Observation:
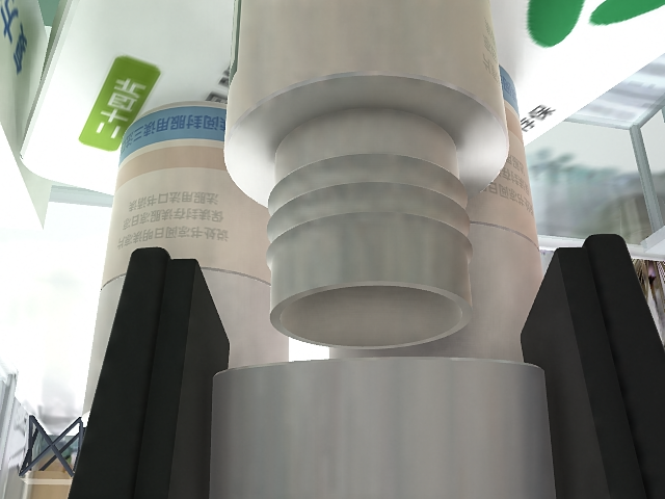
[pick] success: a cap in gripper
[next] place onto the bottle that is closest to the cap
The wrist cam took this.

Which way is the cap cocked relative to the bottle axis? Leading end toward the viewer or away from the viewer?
Toward
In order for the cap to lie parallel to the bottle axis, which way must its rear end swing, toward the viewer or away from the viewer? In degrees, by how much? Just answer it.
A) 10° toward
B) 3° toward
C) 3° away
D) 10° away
A
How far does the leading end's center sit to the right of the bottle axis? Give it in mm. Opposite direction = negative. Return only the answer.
0.4
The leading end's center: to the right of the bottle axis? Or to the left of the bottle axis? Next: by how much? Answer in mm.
Right, 0.4 mm
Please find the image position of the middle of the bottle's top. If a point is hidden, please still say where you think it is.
(370, 319)
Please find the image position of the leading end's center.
(376, 375)
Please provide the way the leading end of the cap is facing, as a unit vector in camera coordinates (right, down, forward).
[-0.01, -0.96, 0.26]
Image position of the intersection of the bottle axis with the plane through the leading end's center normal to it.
(372, 374)
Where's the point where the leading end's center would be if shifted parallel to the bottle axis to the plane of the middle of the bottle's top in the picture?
(374, 320)
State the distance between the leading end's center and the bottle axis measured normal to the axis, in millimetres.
0.5 mm
